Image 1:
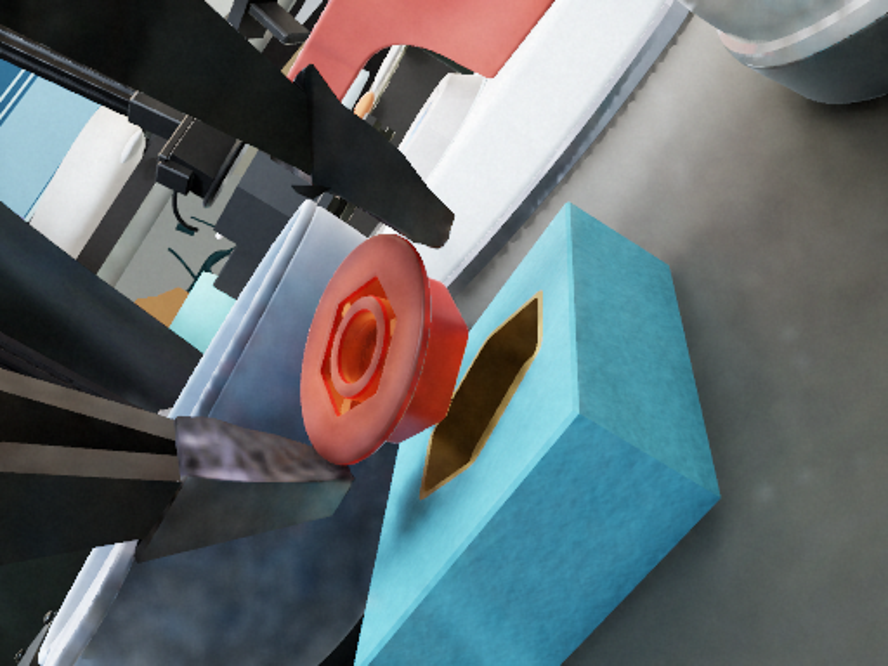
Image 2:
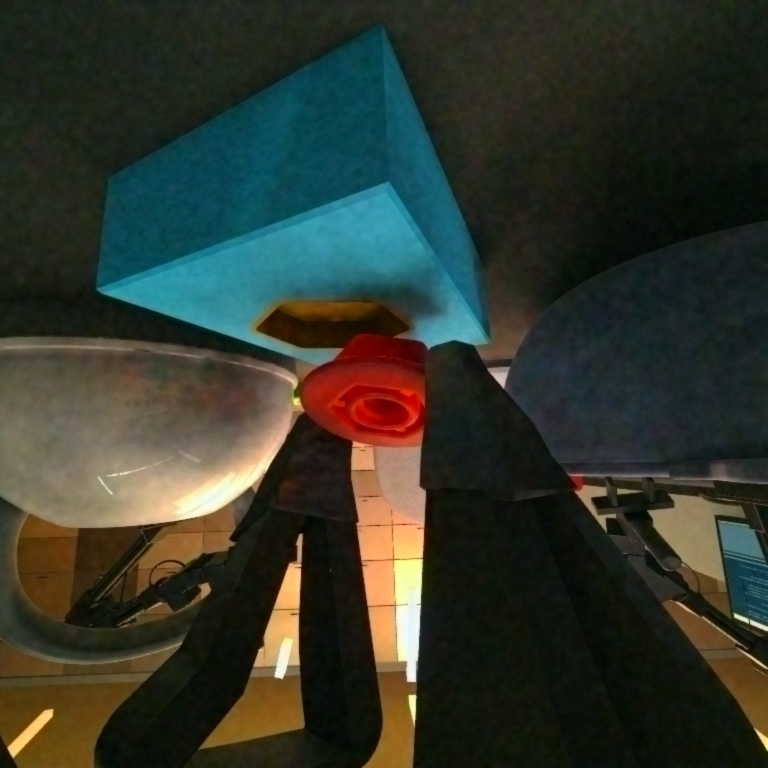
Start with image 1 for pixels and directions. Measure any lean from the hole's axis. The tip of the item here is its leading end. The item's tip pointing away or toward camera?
away

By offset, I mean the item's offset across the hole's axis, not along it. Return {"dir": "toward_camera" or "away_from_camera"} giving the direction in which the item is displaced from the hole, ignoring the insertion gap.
{"dir": "away_from_camera"}

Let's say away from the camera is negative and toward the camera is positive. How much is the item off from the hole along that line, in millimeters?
-14 mm

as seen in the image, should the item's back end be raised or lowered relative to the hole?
it should be raised.

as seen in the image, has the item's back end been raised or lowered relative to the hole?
it's been lowered.

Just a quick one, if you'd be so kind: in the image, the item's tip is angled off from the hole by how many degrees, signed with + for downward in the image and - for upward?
-13.5°
